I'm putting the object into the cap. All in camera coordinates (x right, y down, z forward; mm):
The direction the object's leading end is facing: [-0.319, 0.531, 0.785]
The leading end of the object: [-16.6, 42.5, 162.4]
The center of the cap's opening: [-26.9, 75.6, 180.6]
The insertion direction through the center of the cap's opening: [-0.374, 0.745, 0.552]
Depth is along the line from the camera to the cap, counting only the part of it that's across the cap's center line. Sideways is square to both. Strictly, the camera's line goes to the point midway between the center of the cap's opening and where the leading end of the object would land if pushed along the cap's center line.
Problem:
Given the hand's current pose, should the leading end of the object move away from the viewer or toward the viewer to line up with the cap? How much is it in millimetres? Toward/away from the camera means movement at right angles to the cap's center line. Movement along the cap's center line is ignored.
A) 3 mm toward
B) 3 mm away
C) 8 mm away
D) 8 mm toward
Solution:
A
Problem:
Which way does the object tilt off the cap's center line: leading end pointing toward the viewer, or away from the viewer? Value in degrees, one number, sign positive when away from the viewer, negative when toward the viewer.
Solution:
+18
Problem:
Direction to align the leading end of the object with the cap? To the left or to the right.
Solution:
right
